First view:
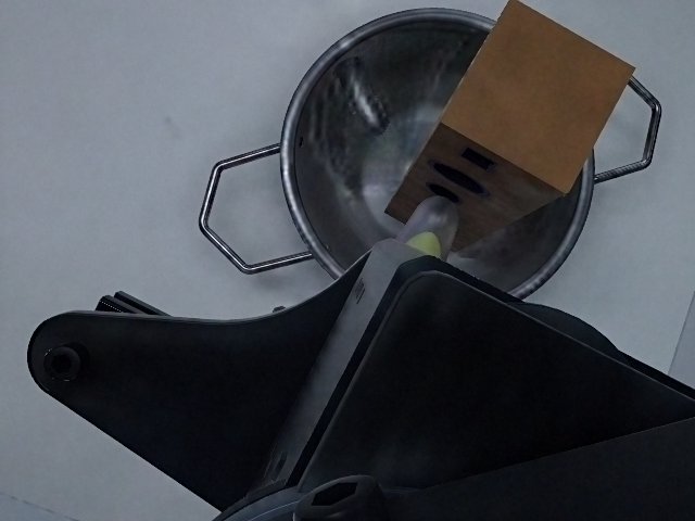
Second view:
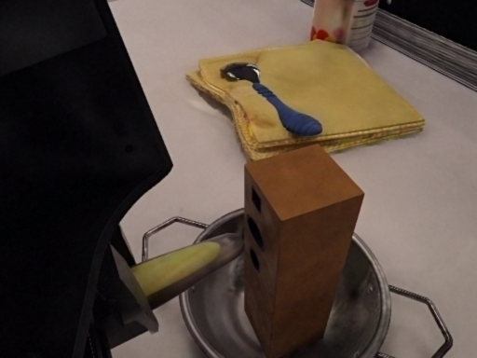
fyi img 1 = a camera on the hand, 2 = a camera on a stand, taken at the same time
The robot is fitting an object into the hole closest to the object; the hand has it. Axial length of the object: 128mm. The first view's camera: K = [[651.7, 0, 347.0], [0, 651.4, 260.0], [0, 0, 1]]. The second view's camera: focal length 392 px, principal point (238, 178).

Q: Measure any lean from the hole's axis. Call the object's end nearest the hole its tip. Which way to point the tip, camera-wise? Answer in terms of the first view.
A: Away from the camera.
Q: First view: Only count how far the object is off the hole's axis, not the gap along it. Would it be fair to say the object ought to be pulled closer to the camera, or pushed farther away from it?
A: pulled
